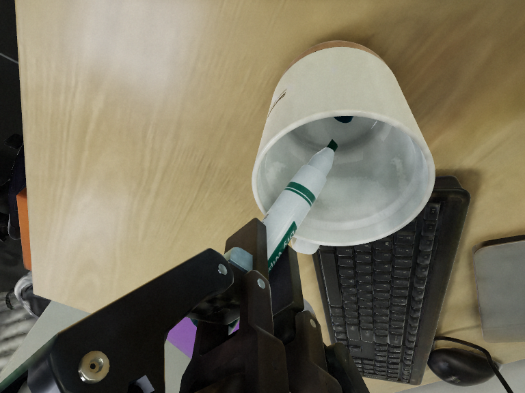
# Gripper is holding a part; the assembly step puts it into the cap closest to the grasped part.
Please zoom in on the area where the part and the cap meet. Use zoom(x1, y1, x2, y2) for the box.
zoom(300, 90, 400, 190)
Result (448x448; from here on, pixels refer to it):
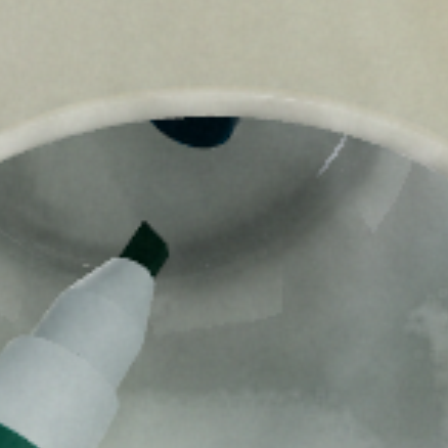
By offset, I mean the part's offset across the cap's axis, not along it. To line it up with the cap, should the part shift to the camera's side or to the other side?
the other side
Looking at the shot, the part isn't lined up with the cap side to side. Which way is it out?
Right
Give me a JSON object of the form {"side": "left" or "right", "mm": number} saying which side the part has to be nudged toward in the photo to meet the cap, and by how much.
{"side": "left", "mm": 5.0}
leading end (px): (155,228)
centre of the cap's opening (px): (186,111)
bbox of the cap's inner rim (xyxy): [143, 74, 231, 146]
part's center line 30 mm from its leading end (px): (32,409)
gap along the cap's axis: 21.6 mm
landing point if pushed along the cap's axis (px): (231,110)
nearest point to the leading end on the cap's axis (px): (110,226)
